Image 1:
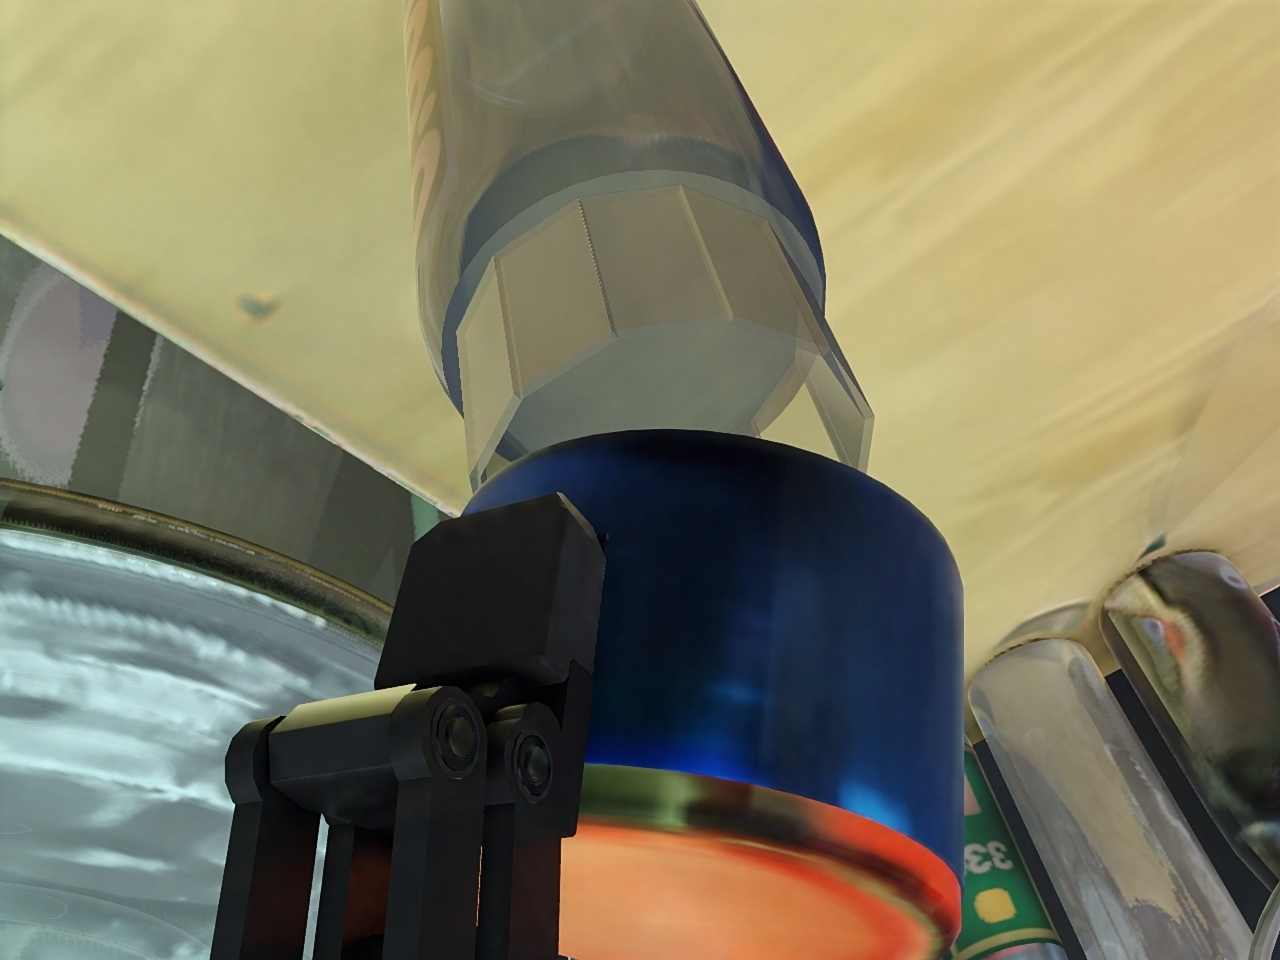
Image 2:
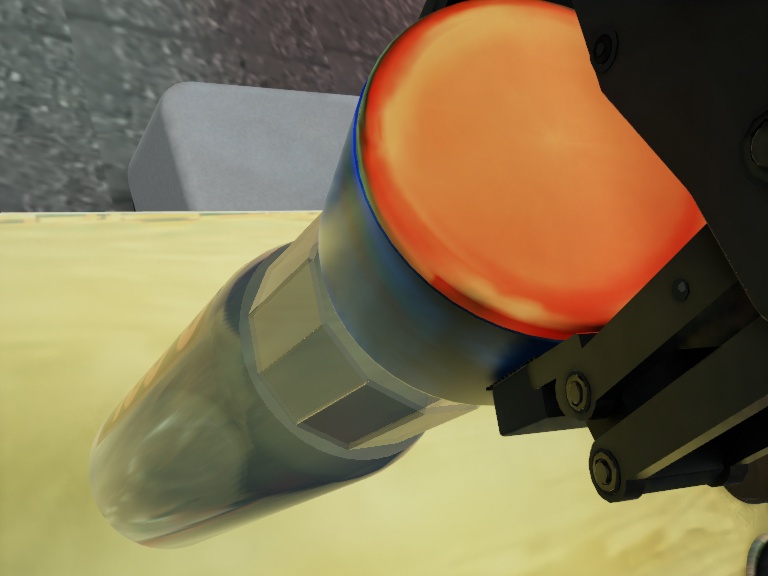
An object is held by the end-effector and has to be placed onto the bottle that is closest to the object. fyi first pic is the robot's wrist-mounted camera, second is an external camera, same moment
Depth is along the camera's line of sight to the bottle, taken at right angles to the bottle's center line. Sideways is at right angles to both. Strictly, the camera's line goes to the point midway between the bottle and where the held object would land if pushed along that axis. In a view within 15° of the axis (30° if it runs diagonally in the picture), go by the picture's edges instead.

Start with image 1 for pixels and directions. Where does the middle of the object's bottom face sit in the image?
(702, 582)

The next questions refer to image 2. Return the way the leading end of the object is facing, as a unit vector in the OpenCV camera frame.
[-0.21, 0.39, 0.90]

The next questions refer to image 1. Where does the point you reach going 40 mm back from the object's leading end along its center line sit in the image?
(663, 910)

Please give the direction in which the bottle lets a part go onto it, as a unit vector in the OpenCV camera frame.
[-0.17, -0.69, 0.71]

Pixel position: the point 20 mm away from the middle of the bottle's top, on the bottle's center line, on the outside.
(708, 595)

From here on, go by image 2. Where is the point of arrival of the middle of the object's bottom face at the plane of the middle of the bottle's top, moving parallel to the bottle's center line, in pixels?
(420, 291)

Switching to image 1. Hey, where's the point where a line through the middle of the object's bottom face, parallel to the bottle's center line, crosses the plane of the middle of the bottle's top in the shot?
(674, 484)

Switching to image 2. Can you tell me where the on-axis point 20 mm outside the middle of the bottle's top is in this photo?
(477, 253)

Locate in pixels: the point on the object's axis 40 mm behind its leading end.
(553, 145)

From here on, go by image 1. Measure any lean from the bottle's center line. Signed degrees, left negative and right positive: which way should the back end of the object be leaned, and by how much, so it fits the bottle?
+20°

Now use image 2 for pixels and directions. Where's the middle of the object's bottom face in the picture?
(469, 256)

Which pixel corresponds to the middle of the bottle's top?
(421, 292)

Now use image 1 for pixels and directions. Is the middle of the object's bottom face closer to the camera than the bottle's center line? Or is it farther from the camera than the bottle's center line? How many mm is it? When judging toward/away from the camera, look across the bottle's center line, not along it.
closer, 0.1 mm

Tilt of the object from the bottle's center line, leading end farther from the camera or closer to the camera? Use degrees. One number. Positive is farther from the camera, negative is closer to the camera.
-7

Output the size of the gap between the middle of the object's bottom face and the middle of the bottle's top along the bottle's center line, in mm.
17.9 mm

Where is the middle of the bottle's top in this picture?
(677, 484)

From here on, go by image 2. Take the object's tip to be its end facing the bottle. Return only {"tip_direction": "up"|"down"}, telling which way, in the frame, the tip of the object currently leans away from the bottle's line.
{"tip_direction": "down"}

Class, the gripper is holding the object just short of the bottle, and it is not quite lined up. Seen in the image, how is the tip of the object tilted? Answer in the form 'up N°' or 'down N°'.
down 10°
